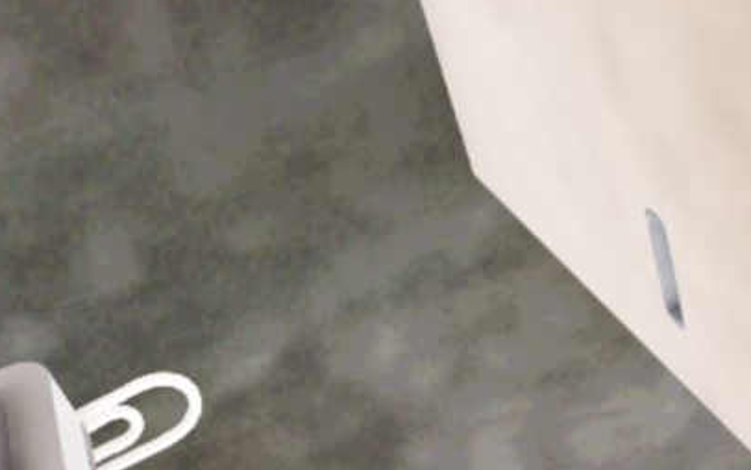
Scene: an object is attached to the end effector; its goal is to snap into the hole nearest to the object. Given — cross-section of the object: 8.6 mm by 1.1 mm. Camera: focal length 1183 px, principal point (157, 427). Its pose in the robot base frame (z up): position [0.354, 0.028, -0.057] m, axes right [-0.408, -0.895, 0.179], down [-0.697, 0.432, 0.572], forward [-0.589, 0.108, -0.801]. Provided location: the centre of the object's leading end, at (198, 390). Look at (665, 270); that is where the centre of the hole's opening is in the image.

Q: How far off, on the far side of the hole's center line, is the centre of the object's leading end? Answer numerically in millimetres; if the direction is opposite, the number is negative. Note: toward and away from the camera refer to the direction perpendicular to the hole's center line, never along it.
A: 1
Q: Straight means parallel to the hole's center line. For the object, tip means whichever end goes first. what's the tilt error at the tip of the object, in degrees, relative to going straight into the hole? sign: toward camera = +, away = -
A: -2°
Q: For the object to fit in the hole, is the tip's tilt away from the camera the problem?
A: Yes
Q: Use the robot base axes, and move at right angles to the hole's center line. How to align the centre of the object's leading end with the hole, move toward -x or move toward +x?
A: -x
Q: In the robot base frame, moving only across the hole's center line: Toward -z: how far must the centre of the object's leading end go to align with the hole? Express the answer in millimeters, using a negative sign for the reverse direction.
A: -6
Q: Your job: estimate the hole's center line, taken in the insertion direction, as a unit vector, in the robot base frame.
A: [0.00, -1.00, 0.00]
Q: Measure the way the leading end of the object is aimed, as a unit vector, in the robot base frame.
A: [0.00, -1.00, -0.04]
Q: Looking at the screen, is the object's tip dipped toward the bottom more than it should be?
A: No
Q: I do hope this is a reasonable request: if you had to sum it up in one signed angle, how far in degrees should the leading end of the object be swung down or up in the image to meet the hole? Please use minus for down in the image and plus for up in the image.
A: -2°
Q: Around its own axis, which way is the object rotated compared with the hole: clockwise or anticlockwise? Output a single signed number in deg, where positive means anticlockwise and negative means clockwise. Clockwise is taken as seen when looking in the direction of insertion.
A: -9
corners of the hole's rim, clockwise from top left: (645, 211), (664, 226), (684, 326), (666, 310)
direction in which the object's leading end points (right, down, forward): [0.89, -0.46, -0.07]
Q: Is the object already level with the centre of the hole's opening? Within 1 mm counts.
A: no
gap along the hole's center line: 38 mm
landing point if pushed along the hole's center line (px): (618, 186)
